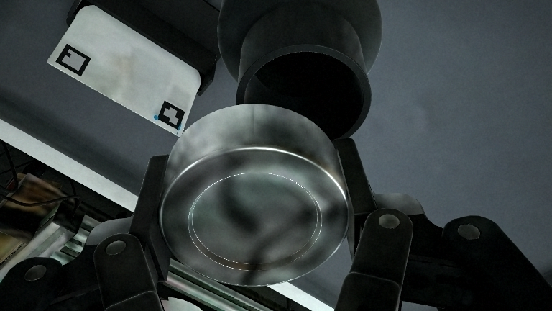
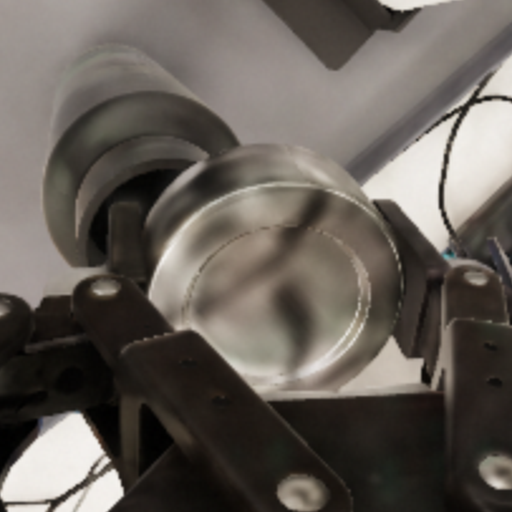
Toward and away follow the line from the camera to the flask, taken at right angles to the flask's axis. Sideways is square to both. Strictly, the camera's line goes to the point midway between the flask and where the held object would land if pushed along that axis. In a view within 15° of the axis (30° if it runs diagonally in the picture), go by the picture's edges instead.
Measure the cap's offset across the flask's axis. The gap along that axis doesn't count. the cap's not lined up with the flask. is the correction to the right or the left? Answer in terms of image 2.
to the left

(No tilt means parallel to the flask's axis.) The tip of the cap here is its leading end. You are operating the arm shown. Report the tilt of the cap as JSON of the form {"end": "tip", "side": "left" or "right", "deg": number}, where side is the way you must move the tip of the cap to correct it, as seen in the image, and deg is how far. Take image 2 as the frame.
{"end": "tip", "side": "left", "deg": 7}

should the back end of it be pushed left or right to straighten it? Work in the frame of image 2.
right

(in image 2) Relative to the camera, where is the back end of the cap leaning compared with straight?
Away from the camera

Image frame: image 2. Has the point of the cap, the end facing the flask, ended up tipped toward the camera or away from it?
Toward the camera

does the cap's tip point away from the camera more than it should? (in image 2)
no
